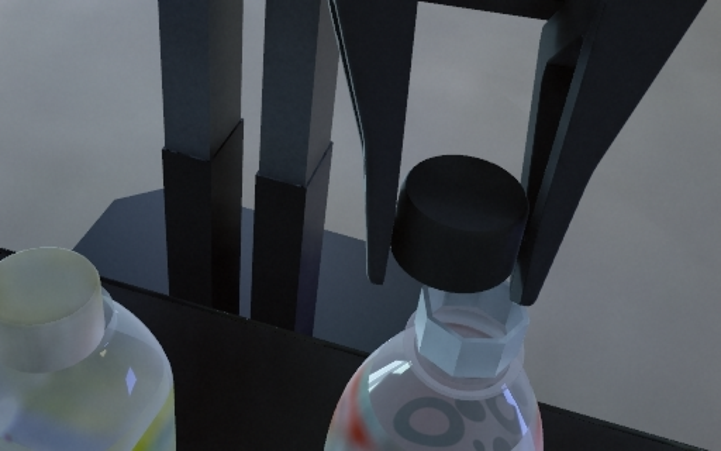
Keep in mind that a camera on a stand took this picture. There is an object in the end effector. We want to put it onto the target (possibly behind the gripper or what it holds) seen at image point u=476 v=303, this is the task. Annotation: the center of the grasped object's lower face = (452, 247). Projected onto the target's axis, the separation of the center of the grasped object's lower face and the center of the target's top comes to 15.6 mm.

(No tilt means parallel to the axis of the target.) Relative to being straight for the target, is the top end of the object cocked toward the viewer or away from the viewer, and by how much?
Away from the viewer, 4°
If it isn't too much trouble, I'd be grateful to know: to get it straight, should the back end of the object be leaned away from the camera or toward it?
Toward
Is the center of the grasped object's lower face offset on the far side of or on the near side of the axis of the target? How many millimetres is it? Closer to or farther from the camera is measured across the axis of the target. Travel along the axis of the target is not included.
far side, 0.3 mm
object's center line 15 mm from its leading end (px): (464, 195)
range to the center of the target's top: 21.6 cm
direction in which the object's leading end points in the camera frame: [-0.12, 0.79, 0.60]
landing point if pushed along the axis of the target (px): (441, 293)
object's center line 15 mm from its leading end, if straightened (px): (464, 198)
